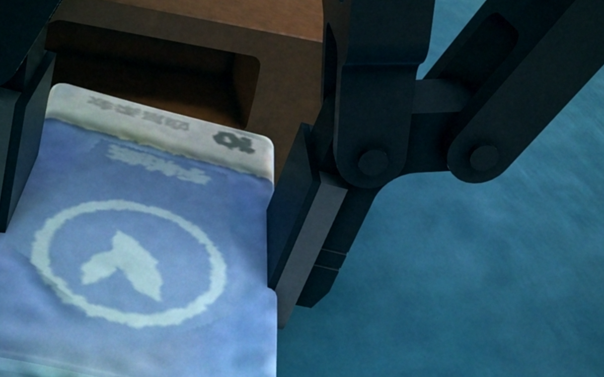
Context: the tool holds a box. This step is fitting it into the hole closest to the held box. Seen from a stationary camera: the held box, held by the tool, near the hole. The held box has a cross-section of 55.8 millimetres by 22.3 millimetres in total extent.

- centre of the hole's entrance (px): [154, 80]
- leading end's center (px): [163, 141]
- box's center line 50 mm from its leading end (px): [131, 295]
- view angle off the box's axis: 37°
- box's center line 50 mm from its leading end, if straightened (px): [187, 302]
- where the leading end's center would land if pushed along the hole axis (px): [154, 80]

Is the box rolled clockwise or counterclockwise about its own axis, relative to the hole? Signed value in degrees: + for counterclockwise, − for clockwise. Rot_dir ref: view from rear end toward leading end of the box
-1

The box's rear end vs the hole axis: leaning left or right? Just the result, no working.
left

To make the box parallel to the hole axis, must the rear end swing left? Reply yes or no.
no

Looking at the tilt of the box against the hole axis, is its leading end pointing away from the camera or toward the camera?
away

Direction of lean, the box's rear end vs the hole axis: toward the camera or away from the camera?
toward
